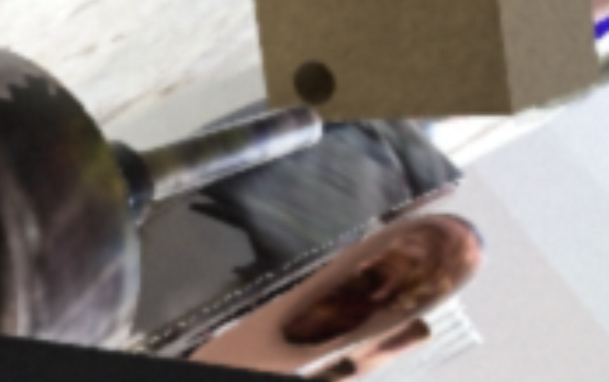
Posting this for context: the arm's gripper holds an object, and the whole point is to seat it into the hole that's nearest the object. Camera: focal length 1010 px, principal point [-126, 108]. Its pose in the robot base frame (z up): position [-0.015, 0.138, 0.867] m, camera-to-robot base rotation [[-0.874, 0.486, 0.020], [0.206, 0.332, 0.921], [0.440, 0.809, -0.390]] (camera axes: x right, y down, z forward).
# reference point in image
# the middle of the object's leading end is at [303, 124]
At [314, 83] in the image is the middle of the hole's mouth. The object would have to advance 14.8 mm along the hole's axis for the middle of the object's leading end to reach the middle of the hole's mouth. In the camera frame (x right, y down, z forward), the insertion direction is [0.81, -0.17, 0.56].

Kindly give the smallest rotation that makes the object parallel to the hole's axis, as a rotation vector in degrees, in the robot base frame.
[1, 1, 5]
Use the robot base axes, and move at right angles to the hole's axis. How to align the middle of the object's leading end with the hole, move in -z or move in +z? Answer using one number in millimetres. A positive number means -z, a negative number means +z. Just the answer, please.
8
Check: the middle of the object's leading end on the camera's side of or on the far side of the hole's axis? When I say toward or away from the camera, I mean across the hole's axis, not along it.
Camera's side
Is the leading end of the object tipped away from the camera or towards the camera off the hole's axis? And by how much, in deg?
5 degrees away
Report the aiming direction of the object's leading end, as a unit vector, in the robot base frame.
[-0.72, 0.69, -0.03]
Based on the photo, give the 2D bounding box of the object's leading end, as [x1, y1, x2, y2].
[282, 103, 324, 146]
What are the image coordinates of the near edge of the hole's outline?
[334, 76]
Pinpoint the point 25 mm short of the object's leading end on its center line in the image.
[230, 148]
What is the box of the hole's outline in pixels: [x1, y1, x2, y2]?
[293, 60, 335, 105]
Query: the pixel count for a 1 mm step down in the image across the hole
5.1
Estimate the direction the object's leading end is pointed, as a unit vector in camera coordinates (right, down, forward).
[0.76, -0.15, 0.63]
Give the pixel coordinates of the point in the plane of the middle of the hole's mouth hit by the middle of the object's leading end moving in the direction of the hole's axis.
[347, 110]
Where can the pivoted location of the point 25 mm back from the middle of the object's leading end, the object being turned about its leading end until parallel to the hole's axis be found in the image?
[219, 151]
